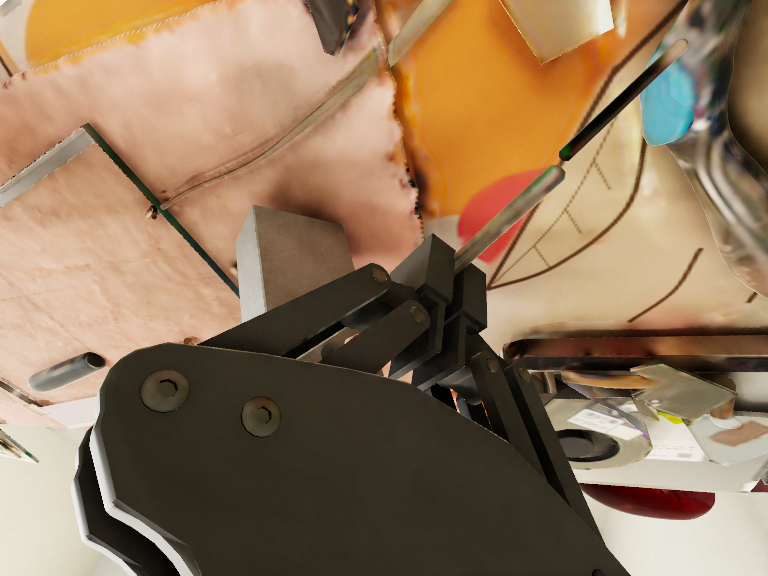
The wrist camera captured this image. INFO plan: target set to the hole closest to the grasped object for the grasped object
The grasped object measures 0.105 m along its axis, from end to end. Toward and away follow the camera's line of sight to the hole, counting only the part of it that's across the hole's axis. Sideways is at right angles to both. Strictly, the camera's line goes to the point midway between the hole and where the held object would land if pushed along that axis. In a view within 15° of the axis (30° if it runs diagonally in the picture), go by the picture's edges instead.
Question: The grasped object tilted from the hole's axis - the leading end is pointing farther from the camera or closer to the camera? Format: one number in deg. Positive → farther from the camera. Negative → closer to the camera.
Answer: -7
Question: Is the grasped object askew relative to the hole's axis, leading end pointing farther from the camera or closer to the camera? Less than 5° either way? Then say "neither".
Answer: Closer
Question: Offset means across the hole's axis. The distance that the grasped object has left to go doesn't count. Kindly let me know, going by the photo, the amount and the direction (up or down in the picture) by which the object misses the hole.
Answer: Down, 3.3 mm
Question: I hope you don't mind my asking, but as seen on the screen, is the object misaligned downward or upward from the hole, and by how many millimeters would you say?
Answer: Downward, 3.3 mm
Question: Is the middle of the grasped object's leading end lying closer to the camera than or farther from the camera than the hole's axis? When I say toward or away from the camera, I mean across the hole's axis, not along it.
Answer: Closer
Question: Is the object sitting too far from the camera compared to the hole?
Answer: No
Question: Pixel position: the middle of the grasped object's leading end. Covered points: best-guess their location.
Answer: [354, 351]
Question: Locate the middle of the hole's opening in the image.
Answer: [335, 356]
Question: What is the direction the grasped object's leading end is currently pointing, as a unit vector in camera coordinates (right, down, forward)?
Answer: [-0.59, 0.60, 0.54]
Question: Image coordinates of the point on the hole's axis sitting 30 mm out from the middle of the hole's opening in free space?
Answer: [381, 310]
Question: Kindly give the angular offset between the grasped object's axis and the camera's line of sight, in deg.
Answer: 48
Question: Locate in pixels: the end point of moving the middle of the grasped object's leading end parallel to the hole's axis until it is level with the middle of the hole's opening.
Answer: [338, 366]
